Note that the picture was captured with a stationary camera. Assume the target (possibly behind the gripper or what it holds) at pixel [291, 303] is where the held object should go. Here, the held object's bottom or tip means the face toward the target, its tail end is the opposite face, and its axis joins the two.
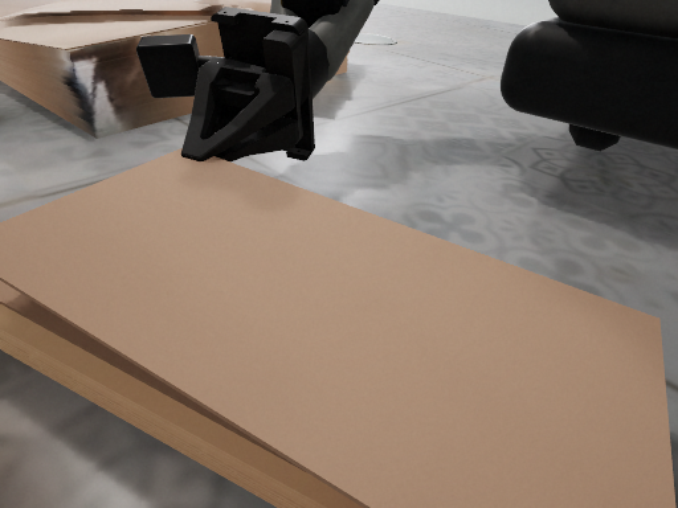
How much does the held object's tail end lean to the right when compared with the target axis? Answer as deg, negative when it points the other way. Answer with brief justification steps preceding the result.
Bottom at (308, 285)
10 mm back along its center line: (310, 266)
If it were straight, that would be at (309, 266)
The difference has a component of 0.5 px to the right
At about 2.5 px/mm, that's 0.5 / 2.5 = 0.2 mm
Its tail end leans asin(0.2 / 10) = 1° that way, so its bottom points to the left
=> 1

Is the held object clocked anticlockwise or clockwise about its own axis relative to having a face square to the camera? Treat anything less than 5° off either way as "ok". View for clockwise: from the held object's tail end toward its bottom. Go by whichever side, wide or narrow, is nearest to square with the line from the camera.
clockwise

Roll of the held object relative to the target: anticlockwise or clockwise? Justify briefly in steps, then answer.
Across its bottom, its midline runs from (91, 187) to (673, 451)
Matched to the target, that would run from (81, 191) to (672, 437)
So it's rolled about 2° clockwise
=> clockwise

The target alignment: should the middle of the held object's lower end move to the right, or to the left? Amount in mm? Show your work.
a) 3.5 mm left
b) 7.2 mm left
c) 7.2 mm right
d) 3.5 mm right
Bottom at (308, 285), target at (291, 303)
Gap along the axis ≈ 23.4 mm
Pushed straight on, it lands at (306, 327)
Its miss has a component of 15.8 px to the right
Scale that way ≈ 2.2 px/mm
Offset = 15.8 / 2.2 = 7.2 mm
=> b

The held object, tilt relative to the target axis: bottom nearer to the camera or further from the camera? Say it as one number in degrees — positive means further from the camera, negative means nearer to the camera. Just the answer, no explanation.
1

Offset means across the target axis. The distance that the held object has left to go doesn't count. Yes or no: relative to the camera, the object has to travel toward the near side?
No

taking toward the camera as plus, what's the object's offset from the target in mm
+16.0 mm
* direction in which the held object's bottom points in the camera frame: [-0.10, 0.81, 0.58]
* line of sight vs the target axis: 49°
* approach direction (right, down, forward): [-0.08, 0.82, 0.56]
